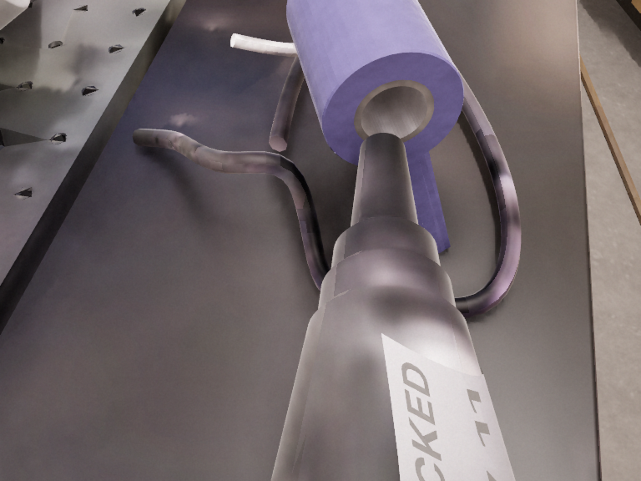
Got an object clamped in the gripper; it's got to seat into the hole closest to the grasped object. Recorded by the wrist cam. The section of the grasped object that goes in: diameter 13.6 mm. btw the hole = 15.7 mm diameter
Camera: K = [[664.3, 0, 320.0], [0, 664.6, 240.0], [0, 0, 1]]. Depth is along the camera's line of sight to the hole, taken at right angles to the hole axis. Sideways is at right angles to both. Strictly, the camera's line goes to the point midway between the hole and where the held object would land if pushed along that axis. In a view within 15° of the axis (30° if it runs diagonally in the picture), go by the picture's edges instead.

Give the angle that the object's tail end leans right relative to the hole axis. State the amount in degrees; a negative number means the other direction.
-13.4
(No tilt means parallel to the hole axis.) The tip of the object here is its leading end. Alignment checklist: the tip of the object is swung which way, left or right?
right
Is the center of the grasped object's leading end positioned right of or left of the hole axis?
left
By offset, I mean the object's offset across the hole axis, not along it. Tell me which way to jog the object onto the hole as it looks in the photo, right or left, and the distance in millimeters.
Right, 5.5 millimeters
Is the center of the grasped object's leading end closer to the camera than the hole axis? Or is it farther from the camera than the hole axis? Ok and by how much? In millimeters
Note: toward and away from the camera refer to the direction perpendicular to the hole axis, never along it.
0.1 mm farther
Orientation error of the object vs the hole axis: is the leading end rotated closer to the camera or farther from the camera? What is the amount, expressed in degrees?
5.5 degrees farther
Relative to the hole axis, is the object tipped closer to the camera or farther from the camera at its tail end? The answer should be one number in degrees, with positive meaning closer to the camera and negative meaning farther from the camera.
5.5
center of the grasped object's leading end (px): (382, 149)
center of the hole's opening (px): (394, 114)
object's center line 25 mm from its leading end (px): (384, 235)
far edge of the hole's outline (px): (403, 137)
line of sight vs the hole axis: 43.2 degrees
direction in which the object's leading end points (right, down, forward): [0.04, -0.77, 0.64]
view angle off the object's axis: 42.2 degrees
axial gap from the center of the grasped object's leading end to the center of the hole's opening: 8.7 mm
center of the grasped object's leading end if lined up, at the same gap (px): (405, 139)
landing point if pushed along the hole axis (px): (372, 124)
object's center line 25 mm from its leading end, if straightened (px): (416, 233)
